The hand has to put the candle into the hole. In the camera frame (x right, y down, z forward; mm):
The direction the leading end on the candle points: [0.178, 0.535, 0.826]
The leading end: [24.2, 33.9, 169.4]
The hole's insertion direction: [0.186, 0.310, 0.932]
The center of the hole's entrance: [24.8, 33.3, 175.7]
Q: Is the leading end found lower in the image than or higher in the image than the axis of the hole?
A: lower

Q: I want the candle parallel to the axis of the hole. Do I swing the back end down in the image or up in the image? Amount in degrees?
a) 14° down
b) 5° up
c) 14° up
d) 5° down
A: a

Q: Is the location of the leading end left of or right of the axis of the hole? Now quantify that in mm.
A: right, 0.5 mm
